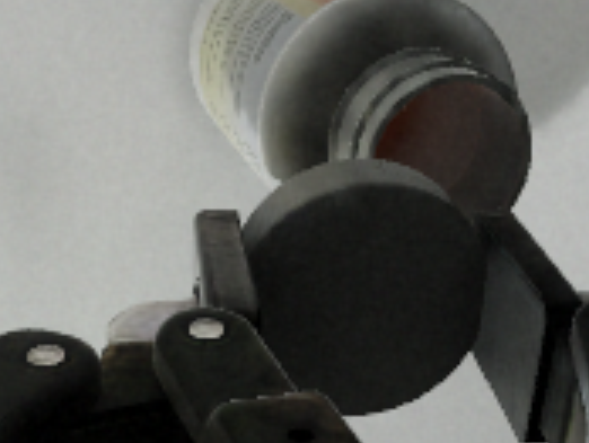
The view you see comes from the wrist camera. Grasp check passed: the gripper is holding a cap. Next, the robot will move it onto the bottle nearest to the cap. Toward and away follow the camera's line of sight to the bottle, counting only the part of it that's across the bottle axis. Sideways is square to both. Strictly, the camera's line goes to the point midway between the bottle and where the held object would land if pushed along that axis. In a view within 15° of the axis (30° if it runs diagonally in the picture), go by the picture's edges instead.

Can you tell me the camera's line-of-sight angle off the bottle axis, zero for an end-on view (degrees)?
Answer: 32°
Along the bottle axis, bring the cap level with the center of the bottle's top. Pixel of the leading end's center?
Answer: [309, 225]
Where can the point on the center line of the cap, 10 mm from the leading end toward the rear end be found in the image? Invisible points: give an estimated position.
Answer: [364, 303]
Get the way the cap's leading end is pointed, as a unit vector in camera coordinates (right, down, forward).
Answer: [-0.02, -0.30, 0.96]
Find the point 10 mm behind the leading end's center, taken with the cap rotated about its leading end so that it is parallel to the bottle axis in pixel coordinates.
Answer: [374, 303]
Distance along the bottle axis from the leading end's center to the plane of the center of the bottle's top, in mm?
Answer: 22.3 mm
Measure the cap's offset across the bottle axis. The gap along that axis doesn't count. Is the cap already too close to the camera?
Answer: Yes
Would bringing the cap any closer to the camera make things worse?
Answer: Yes
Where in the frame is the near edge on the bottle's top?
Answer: [391, 106]
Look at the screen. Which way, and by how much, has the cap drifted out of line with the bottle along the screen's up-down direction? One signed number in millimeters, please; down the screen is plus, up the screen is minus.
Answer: +25.5 mm
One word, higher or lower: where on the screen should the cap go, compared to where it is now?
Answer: higher
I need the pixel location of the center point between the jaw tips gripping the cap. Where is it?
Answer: [350, 266]
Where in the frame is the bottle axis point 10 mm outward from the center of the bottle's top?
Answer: [475, 184]
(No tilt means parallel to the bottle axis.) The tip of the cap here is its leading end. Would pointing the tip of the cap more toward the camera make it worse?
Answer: No
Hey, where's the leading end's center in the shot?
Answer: [351, 276]
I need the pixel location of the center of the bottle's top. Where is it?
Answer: [451, 165]
